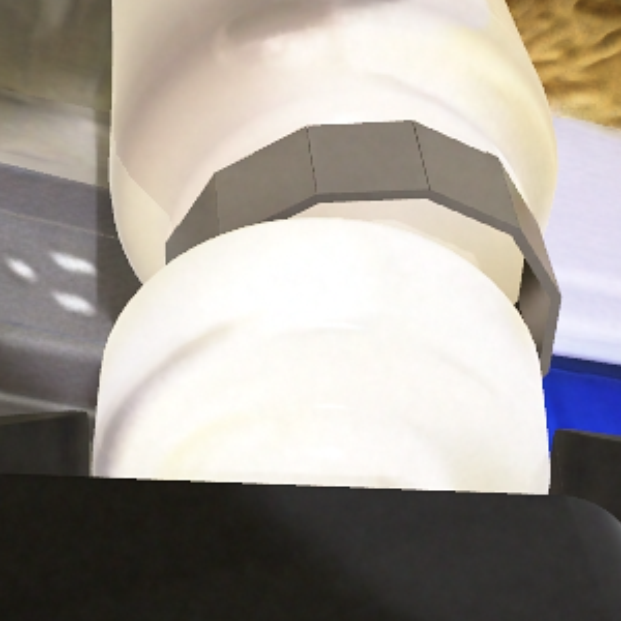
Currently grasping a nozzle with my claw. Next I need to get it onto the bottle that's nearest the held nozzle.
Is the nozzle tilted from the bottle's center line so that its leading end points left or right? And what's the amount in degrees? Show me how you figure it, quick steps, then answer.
Leading end at [320, 391]
10 mm back along its center line: [320, 453]
If it were straight, that would be at [329, 453]
The difference has a component of 8.7 px left
At about 8.53 px/mm, that's 8.7 / 8.53 = 1.0 mm
Its rear end leans asin(1.0 / 10) = 6° that way, so its leading end points right
Answer: 6° right
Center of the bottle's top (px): [363, 345]
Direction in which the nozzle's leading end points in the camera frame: [0.04, -0.67, 0.75]
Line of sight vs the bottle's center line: 45°
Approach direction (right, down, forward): [-0.06, -0.66, 0.75]
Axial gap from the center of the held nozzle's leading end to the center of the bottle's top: 7.5 mm
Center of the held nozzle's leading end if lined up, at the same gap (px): [370, 387]
